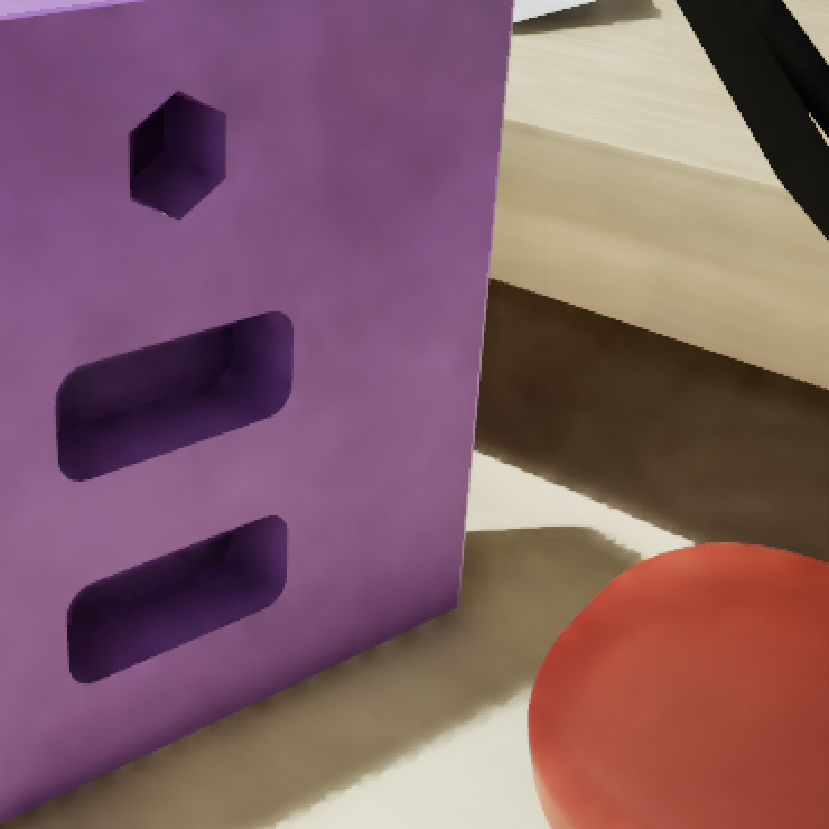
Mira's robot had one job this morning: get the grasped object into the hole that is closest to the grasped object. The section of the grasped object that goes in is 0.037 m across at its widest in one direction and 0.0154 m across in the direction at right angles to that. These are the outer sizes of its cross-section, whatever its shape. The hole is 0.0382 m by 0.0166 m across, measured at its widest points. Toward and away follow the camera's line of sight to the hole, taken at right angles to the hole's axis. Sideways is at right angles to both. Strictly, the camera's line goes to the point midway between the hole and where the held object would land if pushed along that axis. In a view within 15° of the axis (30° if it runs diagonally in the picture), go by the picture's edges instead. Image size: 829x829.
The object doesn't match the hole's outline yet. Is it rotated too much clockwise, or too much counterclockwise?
It's rotated too much counterclockwise.
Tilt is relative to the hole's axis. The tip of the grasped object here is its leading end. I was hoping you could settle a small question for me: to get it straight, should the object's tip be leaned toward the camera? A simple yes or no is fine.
No
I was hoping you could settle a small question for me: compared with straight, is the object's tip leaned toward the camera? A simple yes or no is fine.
Yes
